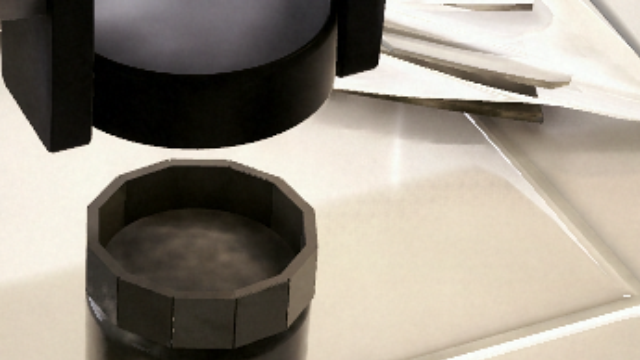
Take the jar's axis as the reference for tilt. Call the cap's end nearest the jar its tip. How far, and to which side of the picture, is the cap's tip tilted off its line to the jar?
3° to the right
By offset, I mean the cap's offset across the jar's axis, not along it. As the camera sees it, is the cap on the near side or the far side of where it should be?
the near side
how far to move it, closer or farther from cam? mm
farther, 3.1 mm
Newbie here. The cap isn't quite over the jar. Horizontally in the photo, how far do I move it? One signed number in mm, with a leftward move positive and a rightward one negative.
-2.6 mm
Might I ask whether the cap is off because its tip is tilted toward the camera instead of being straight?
Yes
